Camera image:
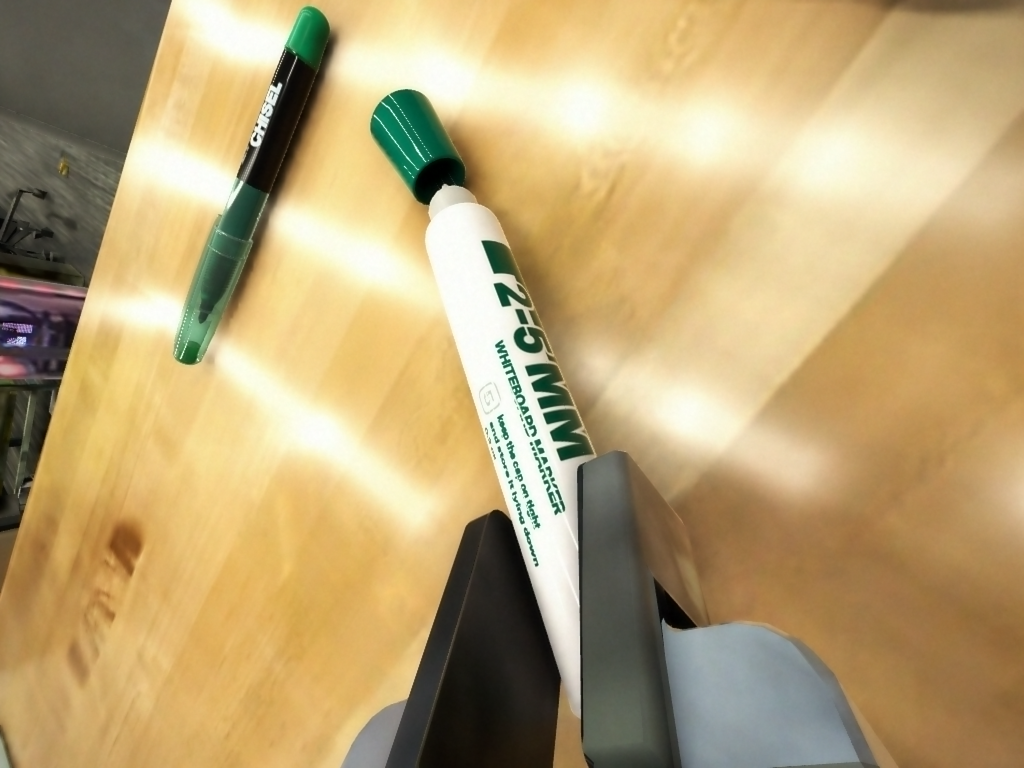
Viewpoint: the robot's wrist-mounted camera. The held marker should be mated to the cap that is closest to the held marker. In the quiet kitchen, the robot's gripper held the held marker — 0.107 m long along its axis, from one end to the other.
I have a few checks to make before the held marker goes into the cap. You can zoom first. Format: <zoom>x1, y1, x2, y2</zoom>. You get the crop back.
<zoom>300, 80, 570, 350</zoom>
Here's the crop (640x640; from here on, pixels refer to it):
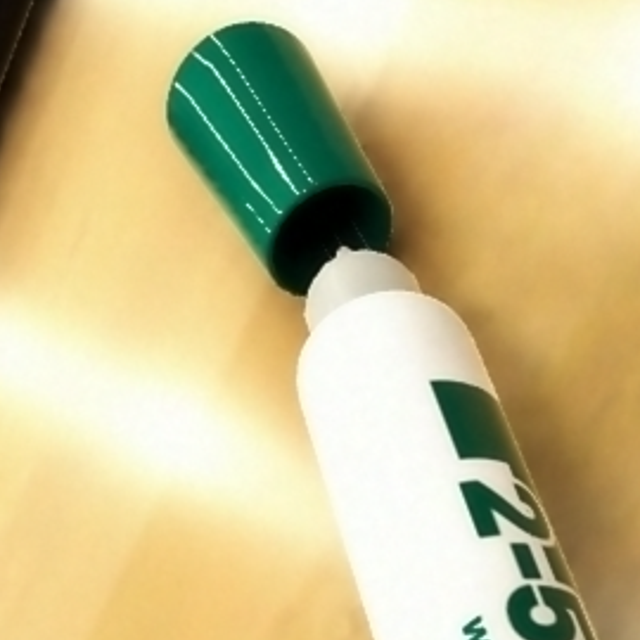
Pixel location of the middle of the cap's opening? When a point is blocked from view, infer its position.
[332, 242]
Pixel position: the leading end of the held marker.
[342, 250]
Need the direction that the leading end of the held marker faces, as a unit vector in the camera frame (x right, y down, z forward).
[-0.31, -0.87, 0.37]
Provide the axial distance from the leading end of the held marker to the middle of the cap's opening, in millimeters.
4.1 mm
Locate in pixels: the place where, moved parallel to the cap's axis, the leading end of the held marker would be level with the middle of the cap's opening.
[325, 222]
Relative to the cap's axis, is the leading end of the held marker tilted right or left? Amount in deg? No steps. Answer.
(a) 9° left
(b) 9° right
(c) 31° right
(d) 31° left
b
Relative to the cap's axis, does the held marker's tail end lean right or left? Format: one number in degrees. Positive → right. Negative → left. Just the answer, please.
-9
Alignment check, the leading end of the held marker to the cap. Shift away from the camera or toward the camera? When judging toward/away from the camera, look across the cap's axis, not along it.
away
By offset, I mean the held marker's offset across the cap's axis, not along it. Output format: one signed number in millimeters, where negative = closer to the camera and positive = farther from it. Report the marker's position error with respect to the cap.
-2.8
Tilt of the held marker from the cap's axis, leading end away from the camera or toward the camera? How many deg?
away, 9°
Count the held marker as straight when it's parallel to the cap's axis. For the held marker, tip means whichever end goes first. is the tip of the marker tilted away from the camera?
yes
